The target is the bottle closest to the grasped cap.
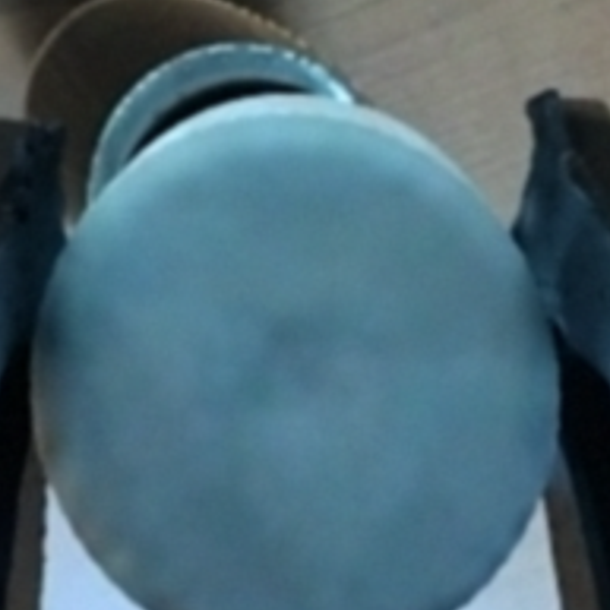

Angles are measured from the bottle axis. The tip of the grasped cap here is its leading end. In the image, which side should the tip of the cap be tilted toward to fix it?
Left

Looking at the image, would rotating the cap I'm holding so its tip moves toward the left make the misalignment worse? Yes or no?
No

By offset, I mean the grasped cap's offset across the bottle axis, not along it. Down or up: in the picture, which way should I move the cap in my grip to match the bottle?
up
